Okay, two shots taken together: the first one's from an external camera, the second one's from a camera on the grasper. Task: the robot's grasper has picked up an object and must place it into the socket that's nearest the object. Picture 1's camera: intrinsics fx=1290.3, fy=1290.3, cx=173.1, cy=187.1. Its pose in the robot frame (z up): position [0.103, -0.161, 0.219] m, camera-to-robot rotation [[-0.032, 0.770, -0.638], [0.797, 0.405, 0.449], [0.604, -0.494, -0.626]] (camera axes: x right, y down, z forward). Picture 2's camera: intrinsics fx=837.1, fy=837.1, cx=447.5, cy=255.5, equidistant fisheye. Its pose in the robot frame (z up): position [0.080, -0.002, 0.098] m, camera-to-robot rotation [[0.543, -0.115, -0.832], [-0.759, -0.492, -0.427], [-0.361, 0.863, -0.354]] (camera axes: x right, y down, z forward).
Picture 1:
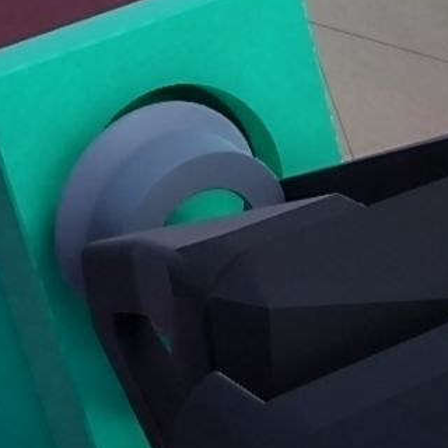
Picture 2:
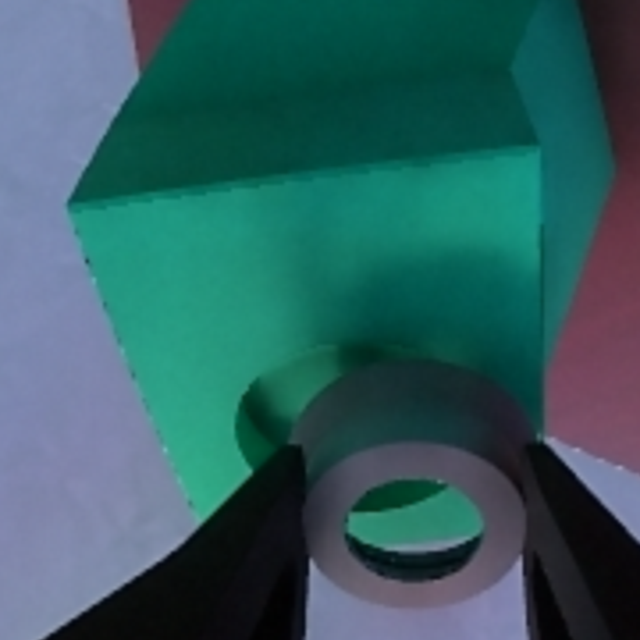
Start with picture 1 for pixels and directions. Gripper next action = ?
Tilt the object's back end 9 degrees toward the top of the picture and 10 degrees to the near side, pivoting on its leading end. Move the object 3.8 mm toward the top of the picture and 7.0 mm to the far side. Then push it straight in.
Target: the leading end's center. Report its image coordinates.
(158, 212)
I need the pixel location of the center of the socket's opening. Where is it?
(184, 197)
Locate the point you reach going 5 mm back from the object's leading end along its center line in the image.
(173, 223)
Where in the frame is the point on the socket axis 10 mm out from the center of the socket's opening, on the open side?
(211, 206)
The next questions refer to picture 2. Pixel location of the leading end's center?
(414, 466)
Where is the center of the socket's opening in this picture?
(360, 436)
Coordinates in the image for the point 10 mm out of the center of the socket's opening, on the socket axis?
(361, 485)
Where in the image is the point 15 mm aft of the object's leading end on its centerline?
(414, 532)
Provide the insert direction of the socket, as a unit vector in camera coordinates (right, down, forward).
[-0.09, -0.57, 0.82]
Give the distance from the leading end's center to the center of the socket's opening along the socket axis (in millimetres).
6.3 mm
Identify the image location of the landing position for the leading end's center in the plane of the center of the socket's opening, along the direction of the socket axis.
(411, 436)
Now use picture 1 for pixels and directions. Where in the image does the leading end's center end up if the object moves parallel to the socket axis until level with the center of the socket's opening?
(142, 206)
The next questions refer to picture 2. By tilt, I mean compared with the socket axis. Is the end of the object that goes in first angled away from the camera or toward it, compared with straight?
away
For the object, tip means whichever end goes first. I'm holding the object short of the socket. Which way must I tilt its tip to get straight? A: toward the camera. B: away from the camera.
A
